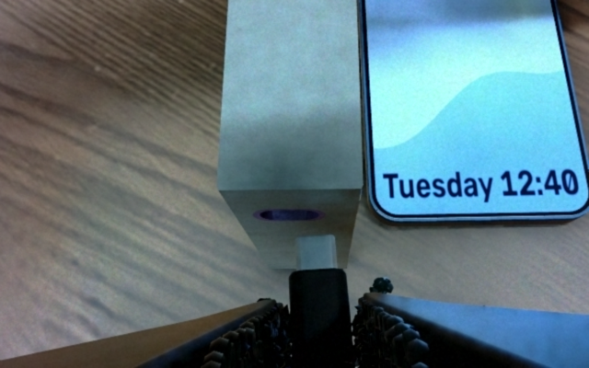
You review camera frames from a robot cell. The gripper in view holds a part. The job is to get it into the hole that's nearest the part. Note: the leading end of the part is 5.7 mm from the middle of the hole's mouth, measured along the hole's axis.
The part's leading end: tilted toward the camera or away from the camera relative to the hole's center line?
away
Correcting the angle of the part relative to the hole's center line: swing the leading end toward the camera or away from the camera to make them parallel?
toward
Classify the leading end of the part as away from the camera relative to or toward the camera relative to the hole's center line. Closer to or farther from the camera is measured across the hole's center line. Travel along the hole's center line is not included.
toward
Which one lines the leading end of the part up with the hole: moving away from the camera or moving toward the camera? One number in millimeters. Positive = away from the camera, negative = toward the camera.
+3.6
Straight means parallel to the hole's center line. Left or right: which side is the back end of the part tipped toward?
Right
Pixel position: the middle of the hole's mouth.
(289, 215)
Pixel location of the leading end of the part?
(314, 236)
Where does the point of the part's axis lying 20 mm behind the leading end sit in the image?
(321, 335)
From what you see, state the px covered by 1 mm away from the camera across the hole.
1.2
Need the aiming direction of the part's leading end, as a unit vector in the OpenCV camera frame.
[-0.05, -0.91, 0.42]
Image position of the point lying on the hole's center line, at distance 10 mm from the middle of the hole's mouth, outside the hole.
(288, 260)
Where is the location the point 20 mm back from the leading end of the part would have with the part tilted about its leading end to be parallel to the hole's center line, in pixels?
(315, 336)
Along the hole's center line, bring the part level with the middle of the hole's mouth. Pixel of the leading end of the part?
(314, 210)
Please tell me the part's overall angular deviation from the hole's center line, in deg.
6.7°
